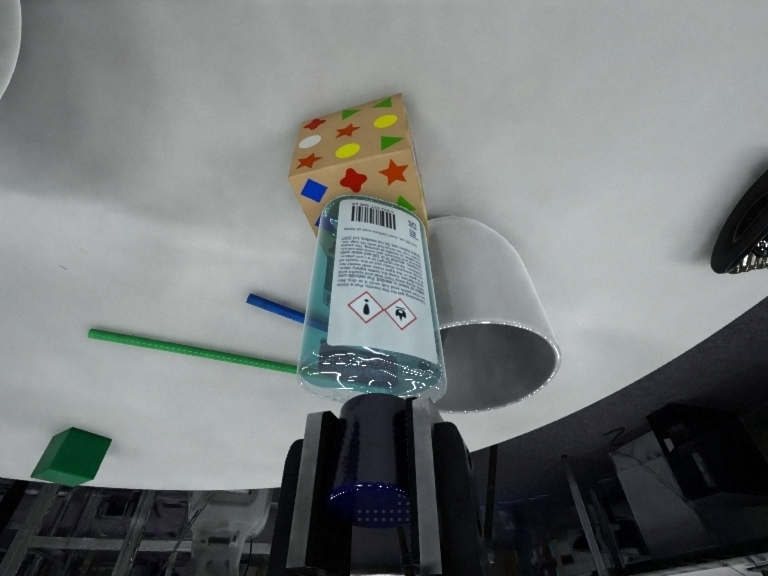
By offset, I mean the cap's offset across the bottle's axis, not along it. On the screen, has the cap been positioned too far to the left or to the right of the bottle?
It has been positioned too far to the right.

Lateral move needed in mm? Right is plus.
-1.5 mm

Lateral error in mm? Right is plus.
1.5 mm

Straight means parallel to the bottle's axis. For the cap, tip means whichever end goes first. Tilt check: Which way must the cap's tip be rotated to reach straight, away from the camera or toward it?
The tip must be rotated 10° toward the camera.

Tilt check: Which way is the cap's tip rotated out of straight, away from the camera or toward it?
The tip is rotated 10° away from the camera.

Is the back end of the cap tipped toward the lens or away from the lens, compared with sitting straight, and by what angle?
Toward the lens, 10°

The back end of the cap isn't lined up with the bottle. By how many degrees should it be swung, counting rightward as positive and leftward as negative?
+4°
